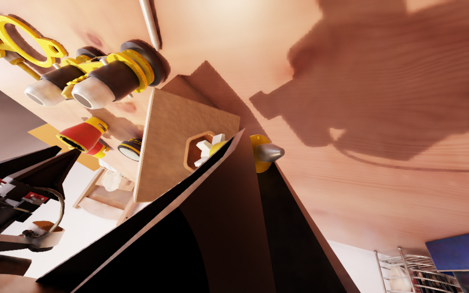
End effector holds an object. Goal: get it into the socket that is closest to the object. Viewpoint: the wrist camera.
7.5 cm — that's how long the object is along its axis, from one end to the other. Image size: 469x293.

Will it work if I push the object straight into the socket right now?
Not yet. Tilt the object's tail end 2 degrees down in the image and 5 degrees away from the camera, pivoting on its leading end. Then slide it straight in.
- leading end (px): (212, 156)
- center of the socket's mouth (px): (207, 155)
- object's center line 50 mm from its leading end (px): (246, 154)
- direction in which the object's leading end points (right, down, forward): [-0.52, 0.08, 0.85]
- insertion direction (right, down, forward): [-0.59, 0.03, 0.81]
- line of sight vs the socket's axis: 26 degrees
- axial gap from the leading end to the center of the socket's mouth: 11 mm
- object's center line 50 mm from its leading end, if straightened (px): (252, 158)
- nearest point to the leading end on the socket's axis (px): (212, 155)
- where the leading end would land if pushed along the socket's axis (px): (207, 155)
